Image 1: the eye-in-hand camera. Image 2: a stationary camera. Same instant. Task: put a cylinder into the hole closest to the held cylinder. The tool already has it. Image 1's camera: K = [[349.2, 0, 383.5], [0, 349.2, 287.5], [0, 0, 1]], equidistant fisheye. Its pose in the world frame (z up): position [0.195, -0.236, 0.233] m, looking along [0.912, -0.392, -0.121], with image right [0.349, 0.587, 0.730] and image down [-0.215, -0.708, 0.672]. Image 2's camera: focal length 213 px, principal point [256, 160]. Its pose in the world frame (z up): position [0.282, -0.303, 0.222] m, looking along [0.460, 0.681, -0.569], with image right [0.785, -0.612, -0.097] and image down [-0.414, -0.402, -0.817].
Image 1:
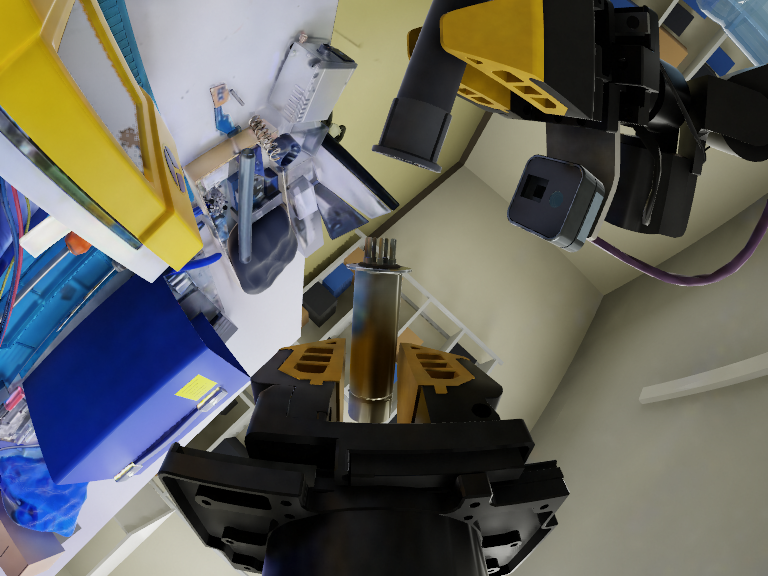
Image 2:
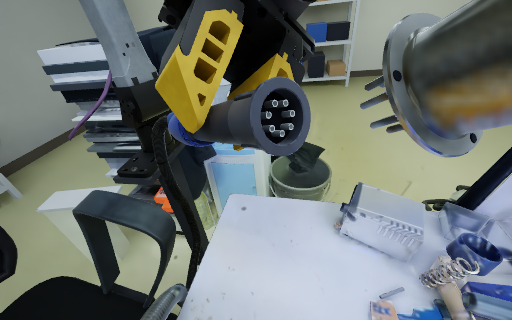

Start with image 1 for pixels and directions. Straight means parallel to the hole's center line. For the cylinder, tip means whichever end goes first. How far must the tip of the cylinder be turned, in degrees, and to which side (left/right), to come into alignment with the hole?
14 degrees, right

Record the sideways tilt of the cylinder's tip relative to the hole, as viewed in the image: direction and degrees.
Left, 14°

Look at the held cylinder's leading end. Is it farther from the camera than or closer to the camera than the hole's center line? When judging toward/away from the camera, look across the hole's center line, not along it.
Farther

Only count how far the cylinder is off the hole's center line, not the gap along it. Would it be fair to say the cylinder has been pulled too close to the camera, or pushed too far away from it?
pushed
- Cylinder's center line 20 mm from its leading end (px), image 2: [486, 65]
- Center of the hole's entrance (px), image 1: [405, 161]
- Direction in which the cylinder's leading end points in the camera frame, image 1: [0.07, -0.99, -0.14]

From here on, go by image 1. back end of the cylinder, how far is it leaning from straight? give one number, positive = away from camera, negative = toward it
-12°
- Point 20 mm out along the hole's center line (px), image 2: [326, 113]
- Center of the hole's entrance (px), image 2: [283, 117]
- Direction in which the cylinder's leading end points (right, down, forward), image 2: [-0.34, 0.12, 0.93]
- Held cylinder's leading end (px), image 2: [379, 107]
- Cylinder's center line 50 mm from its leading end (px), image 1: [373, 348]
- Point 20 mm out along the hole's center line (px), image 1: [390, 206]
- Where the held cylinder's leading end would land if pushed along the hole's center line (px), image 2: [288, 116]
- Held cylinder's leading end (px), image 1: [381, 237]
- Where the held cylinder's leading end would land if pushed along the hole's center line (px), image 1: [407, 162]

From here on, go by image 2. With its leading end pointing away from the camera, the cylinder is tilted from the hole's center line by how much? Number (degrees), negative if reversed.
11
